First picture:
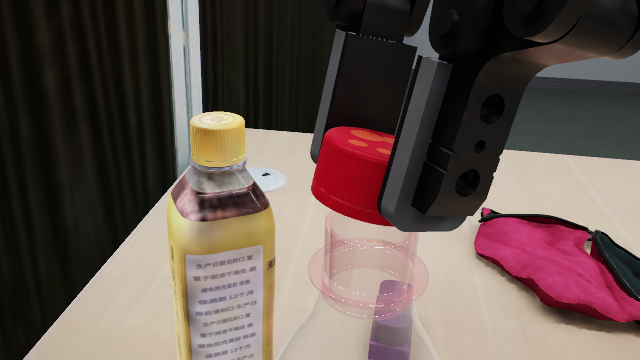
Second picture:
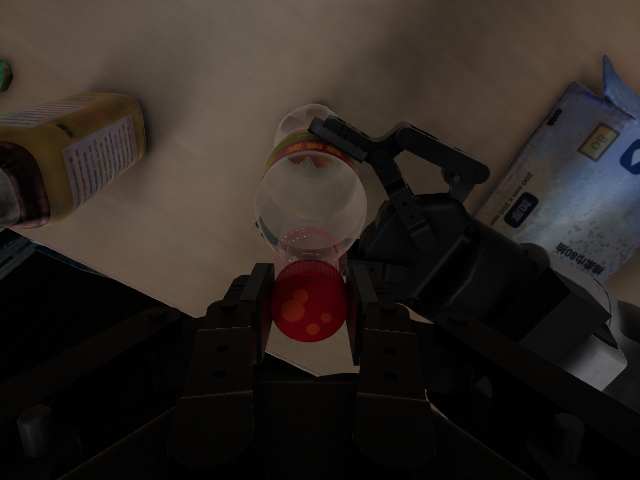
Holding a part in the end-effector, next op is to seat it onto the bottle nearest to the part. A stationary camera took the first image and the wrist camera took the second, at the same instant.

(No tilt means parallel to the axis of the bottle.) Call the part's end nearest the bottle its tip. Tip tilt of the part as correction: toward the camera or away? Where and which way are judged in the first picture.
As correction, the tip should be tilted 7° away from the camera.
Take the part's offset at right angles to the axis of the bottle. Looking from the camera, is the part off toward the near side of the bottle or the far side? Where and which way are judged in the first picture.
Near side
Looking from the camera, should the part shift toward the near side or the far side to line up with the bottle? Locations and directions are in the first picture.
Far side
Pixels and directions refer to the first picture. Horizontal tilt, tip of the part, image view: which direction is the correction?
Right
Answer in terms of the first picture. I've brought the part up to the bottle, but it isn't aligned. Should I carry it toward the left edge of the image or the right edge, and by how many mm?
The right edge, 1.9 mm
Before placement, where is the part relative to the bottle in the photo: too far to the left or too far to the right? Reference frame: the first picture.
It's too far to the left.
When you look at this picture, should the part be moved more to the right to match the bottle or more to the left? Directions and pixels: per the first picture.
right
